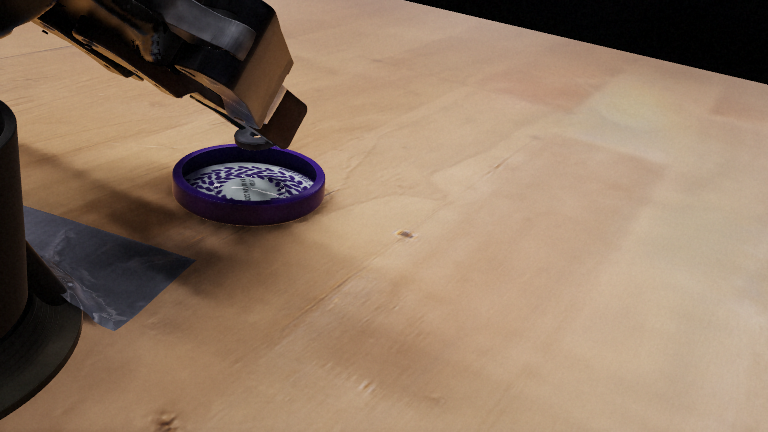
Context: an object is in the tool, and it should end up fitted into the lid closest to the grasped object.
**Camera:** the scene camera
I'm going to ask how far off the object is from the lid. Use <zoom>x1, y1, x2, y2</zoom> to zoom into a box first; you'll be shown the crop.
<zoom>120, 10, 410, 300</zoom>
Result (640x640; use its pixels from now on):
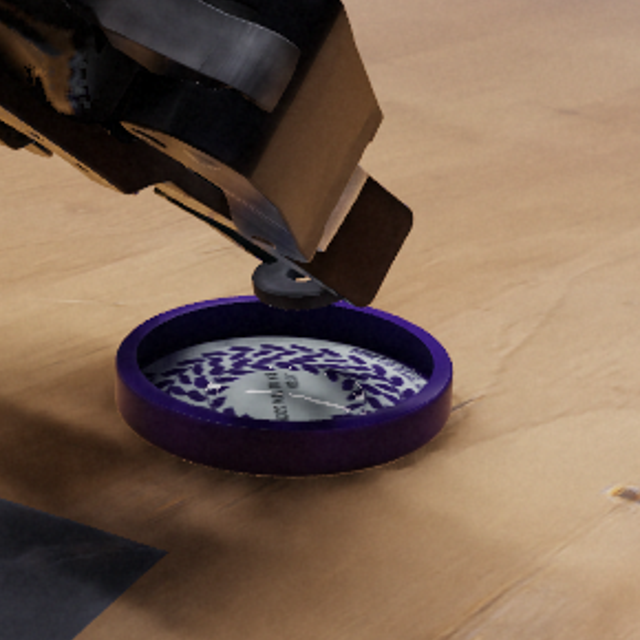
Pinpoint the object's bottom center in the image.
(305, 285)
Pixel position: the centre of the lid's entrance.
(287, 357)
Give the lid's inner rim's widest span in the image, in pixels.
298
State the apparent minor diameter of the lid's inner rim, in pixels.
122
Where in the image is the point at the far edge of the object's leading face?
(305, 262)
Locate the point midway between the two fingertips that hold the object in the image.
(337, 241)
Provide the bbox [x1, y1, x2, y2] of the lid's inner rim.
[136, 300, 432, 423]
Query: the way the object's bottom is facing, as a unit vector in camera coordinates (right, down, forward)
[0.01, 0.83, 0.55]
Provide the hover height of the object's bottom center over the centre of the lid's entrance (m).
0.0140
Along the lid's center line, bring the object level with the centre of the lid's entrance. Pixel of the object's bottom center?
(303, 350)
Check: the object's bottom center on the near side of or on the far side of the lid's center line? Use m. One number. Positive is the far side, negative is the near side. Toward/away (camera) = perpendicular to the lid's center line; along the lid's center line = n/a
0.0035
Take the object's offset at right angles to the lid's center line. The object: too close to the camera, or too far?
Too far
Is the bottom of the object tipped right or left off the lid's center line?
Right
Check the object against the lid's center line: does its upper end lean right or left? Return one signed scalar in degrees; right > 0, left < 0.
-8
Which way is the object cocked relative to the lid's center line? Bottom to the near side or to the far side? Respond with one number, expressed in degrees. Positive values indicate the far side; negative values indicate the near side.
5
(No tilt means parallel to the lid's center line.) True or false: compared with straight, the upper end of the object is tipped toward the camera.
True
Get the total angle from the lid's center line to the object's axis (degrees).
9
